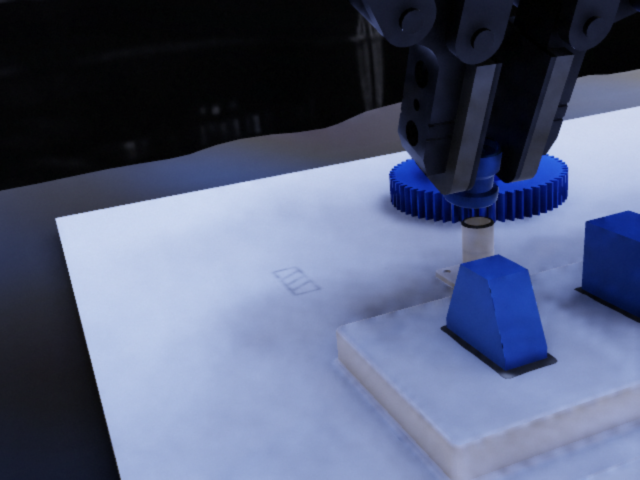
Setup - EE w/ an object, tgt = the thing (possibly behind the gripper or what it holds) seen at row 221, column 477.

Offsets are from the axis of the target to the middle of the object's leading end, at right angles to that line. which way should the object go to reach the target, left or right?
right
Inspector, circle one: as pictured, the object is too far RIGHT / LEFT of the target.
Left
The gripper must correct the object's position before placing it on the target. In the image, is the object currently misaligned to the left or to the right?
To the left
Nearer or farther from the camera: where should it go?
nearer
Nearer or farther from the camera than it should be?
farther
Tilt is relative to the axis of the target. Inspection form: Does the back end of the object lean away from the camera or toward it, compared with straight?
The back end leans 11° toward the camera.
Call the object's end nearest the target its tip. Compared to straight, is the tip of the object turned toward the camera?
No
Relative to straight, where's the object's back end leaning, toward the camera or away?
It's leaning toward the camera.
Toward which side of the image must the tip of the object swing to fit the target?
Right
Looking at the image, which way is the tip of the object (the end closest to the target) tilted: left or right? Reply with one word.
left
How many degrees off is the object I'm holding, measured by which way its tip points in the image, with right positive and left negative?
-7°
